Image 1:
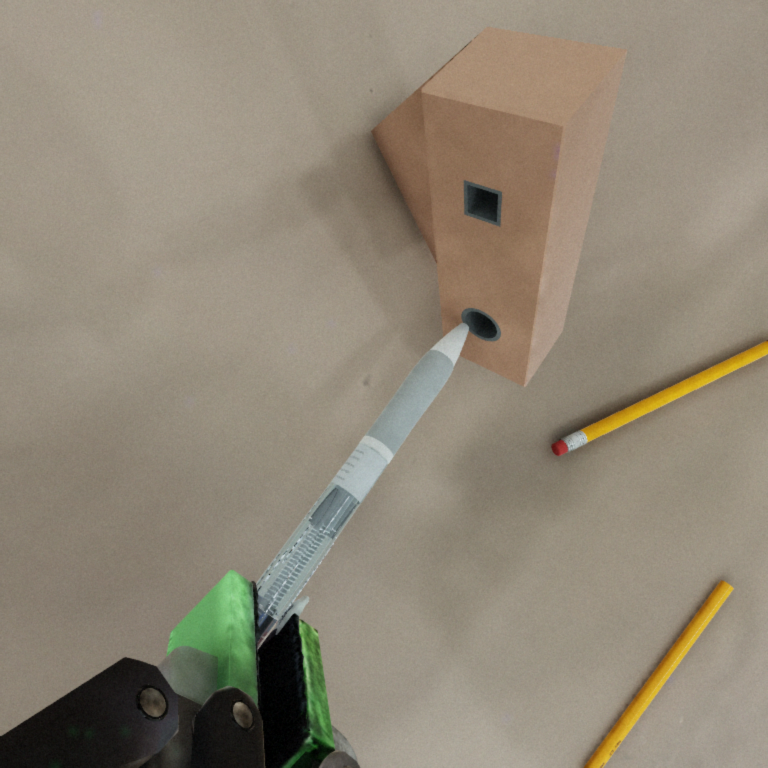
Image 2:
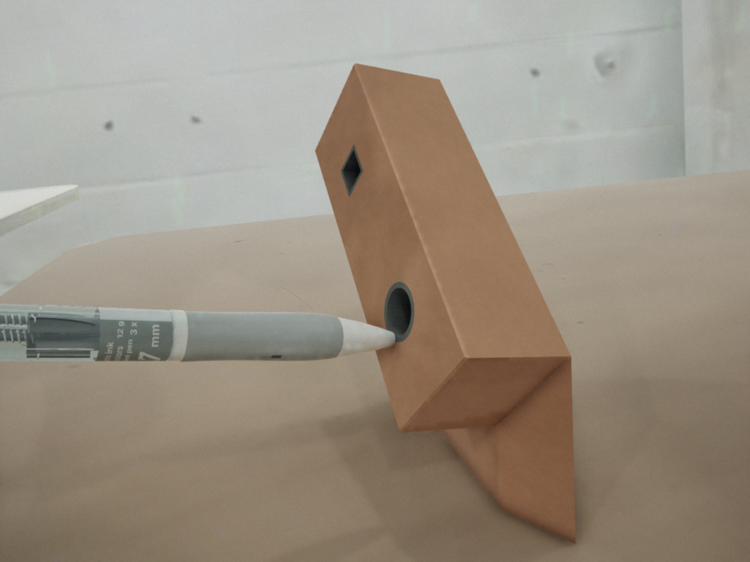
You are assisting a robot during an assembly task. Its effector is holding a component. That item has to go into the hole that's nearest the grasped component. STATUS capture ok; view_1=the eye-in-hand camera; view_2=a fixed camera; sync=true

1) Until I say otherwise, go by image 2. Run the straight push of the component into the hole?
Not yet. Shift the component 6.5 mm toward the top of the picture and 2.6 mm nearer to the camera. Then push it straight in.
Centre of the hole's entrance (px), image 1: (480, 325)
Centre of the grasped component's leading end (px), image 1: (464, 326)
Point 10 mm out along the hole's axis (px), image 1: (464, 347)
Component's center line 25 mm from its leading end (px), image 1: (425, 381)
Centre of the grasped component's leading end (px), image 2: (392, 338)
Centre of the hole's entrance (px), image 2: (398, 311)
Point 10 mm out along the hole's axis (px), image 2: (361, 311)
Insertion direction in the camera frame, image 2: [0.89, 0.04, 0.46]
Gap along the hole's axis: 0.3 mm
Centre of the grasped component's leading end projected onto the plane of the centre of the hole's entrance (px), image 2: (393, 338)
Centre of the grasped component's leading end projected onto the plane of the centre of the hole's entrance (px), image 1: (465, 325)
